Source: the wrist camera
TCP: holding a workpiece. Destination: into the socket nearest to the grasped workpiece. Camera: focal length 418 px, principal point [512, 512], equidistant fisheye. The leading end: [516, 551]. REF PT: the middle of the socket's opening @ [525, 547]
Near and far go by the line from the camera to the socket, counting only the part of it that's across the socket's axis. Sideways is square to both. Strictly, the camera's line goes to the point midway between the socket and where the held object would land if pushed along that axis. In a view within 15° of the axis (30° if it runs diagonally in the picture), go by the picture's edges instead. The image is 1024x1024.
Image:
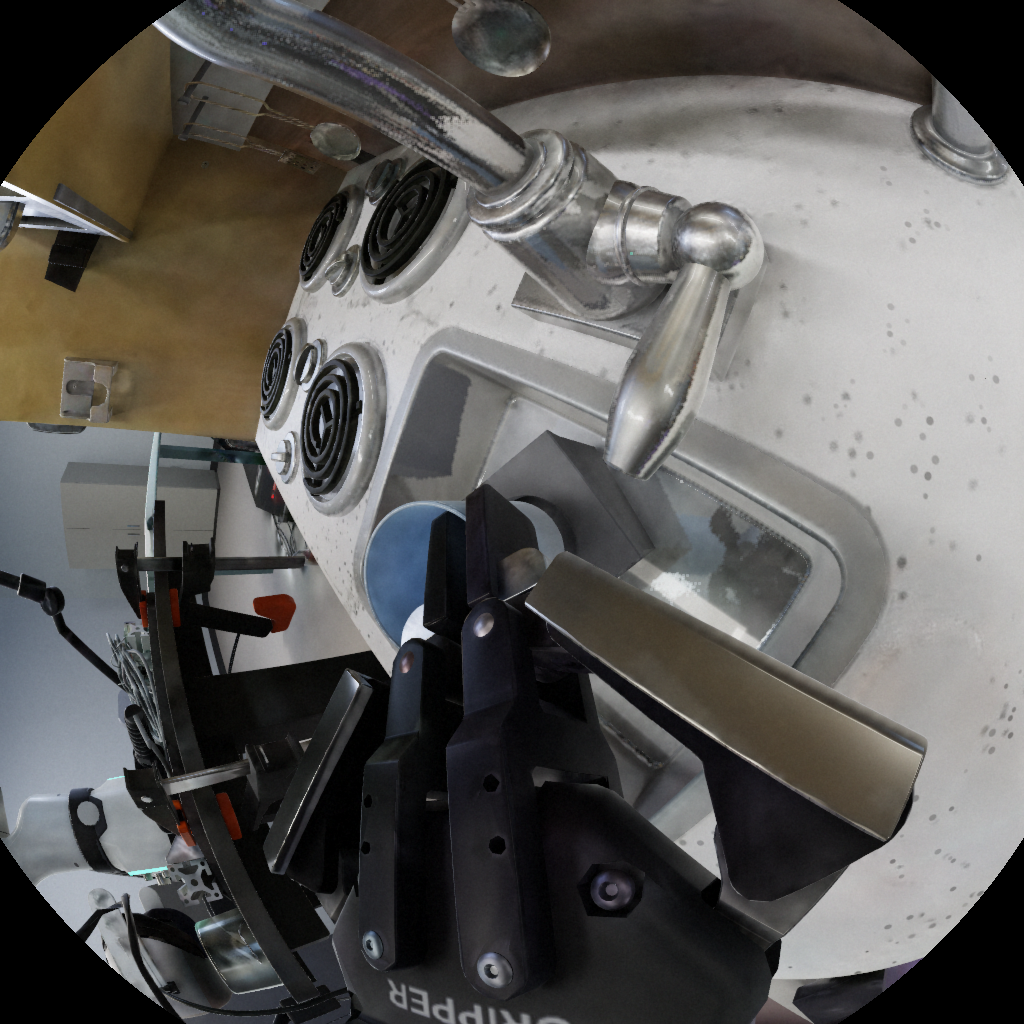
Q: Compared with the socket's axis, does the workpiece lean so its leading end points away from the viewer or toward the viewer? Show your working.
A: Leading end at [516, 551]
10 mm back along its center line: [507, 555]
If it were straight, that would be at [508, 554]
The difference has a component of 1.8 px away from the viewer
At about 2.37 px/mm, that's 1.8 / 2.37 = 0.8 mm
Its tail end leans asin(0.8 / 10) = 5° that way, so its leading end points toward the viewer
Answer: Toward
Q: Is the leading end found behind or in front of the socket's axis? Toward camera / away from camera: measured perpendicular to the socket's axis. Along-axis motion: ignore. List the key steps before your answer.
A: Leading end at [516, 551], socket at [525, 547]
Gap along the axis ≈ 13.9 mm
Pushed straight in, it lands at [526, 546]
Its miss has a component of 1.6 px toward the viewer
Scale that way ≈ 2.13 px/mm
Offset = 1.6 / 2.13 = 0.8 mm
Answer: In front
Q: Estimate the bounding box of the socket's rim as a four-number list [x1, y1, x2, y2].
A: [477, 495, 576, 598]
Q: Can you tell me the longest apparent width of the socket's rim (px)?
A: 103 px
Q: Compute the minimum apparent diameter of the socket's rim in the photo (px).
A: 98 px
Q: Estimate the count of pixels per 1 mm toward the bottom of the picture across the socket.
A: 2.2
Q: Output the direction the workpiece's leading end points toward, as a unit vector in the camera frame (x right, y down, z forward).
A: [0.40, -0.08, 0.92]
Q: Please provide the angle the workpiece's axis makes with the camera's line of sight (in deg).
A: 25°
